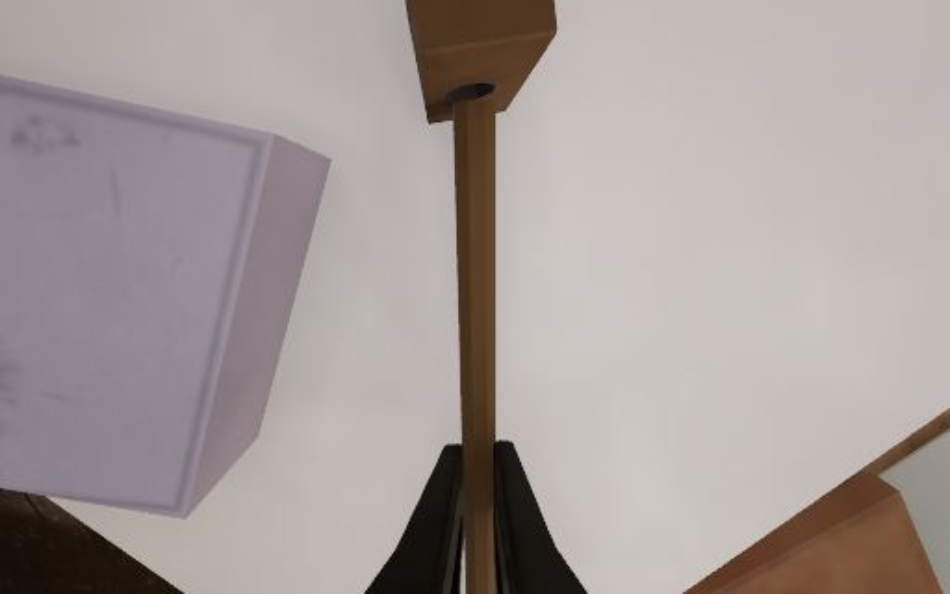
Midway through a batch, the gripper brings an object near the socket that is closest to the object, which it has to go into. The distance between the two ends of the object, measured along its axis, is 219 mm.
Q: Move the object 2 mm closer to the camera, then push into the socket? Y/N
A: No. Swing the object's tail end 9 degrees right, pivoting on its leading end. Then make that move, and slide it straight in.
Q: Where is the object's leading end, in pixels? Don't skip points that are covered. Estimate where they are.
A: (473, 105)
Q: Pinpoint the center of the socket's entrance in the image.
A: (470, 92)
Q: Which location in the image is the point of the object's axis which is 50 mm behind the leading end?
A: (477, 336)
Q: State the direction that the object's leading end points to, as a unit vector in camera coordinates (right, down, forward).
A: [-0.01, -0.97, -0.24]
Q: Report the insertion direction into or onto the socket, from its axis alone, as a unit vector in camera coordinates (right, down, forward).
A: [-0.18, -0.96, -0.23]
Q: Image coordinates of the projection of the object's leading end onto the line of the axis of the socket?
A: (472, 103)
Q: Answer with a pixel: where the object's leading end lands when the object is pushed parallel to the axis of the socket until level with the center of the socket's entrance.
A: (472, 95)
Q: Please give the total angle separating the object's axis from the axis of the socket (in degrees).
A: 9 degrees
